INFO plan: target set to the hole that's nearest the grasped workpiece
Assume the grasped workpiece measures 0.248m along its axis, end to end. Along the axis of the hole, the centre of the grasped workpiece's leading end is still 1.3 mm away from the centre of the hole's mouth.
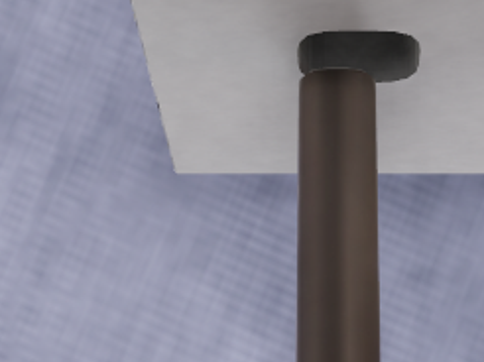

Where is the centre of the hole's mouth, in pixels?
(358, 57)
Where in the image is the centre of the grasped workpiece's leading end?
(337, 82)
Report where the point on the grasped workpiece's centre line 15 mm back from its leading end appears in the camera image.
(337, 256)
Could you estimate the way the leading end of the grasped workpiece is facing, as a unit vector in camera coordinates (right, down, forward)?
[0.00, -0.83, 0.55]
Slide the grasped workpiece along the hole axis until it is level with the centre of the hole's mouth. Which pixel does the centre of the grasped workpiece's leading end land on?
(337, 67)
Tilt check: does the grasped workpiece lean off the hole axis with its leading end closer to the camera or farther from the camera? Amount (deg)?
4° farther
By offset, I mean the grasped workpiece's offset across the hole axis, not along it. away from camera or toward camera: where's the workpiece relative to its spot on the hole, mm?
away from camera, 2 mm
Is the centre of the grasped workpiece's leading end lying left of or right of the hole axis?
Left
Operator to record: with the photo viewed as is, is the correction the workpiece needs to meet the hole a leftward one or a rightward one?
Rightward
